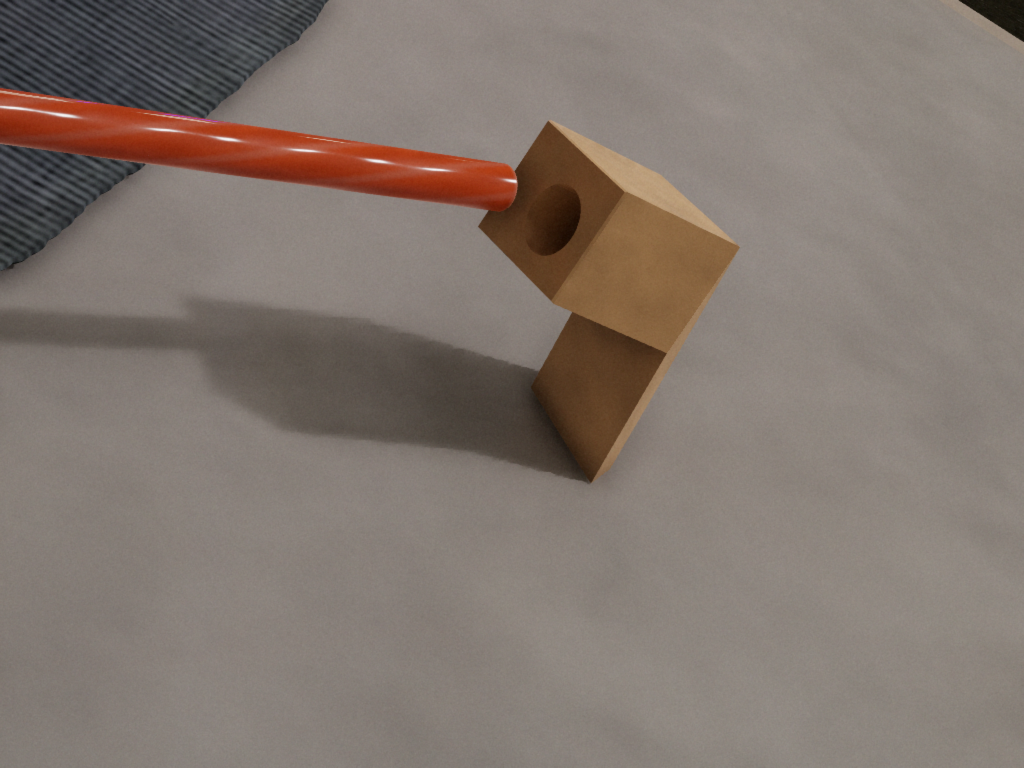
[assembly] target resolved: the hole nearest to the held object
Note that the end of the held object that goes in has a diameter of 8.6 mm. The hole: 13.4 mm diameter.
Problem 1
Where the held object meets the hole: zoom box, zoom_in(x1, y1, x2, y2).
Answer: zoom_in(370, 80, 610, 320)
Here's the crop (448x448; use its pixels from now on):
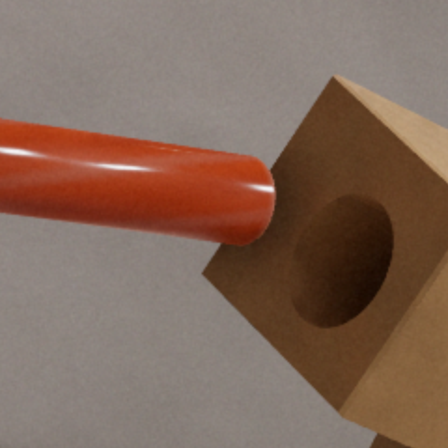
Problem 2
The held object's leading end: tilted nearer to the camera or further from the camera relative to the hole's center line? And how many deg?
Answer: Nearer, 1°
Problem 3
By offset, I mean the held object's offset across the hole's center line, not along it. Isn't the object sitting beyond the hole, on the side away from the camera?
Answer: Yes
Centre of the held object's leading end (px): (248, 201)
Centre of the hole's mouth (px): (340, 260)
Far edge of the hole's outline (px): (298, 240)
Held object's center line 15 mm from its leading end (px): (123, 183)
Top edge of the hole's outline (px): (370, 196)
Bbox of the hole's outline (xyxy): [289, 193, 393, 328]
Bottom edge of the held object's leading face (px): (237, 244)
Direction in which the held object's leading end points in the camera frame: [0.78, 0.07, 0.63]
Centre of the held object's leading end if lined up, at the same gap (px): (302, 242)
